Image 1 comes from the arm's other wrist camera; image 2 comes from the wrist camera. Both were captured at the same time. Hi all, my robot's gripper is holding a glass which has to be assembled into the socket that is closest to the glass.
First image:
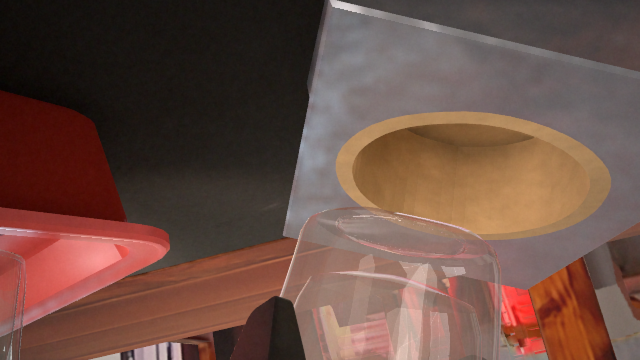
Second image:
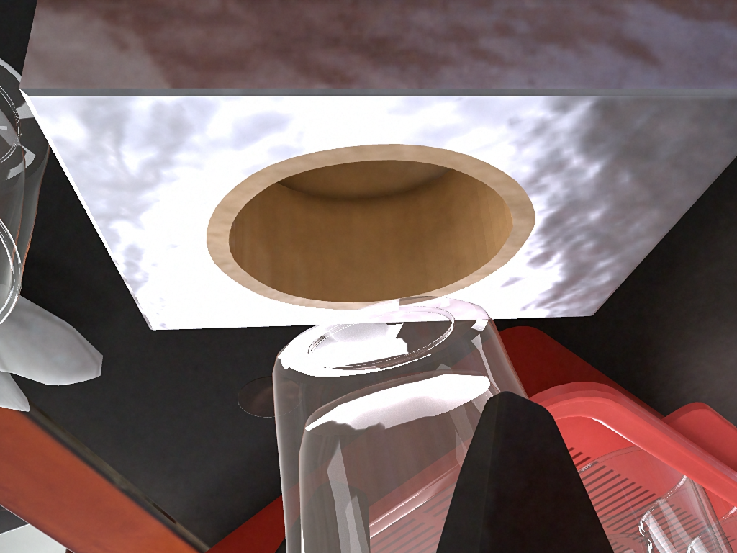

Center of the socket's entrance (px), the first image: (464, 187)
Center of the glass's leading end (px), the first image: (401, 233)
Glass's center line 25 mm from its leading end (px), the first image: (382, 341)
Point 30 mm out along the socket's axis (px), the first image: (453, 307)
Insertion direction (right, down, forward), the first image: [0.18, -0.87, 0.45]
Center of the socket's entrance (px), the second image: (370, 243)
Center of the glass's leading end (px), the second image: (384, 336)
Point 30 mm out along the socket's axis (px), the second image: (382, 390)
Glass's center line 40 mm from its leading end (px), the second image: (431, 539)
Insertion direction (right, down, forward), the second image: [-0.07, -0.89, 0.45]
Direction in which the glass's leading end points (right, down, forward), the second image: [-0.20, -0.89, 0.42]
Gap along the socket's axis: 14.5 mm
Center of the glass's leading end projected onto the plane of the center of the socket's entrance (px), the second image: (379, 273)
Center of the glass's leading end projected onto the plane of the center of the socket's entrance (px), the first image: (408, 180)
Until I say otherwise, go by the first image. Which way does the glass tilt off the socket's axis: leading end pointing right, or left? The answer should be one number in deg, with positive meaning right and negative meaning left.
3
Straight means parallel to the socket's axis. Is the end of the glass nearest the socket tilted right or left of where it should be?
right
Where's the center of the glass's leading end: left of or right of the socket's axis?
Left
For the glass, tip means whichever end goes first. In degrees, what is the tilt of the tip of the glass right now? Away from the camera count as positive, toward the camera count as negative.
-8°
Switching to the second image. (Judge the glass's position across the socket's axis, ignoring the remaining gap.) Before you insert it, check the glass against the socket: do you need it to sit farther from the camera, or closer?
Closer
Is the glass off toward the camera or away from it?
away
